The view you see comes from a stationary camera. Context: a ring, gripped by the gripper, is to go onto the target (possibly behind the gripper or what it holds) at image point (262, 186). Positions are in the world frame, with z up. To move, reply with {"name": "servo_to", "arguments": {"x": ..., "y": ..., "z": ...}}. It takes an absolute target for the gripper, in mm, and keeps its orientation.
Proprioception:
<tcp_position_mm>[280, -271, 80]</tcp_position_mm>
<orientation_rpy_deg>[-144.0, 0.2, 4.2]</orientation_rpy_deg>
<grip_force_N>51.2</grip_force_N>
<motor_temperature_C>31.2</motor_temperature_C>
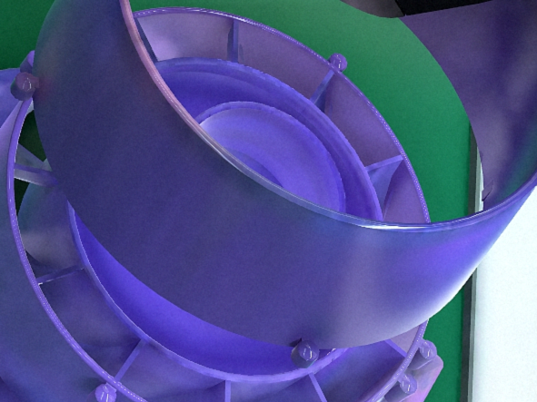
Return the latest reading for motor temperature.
31.2 C
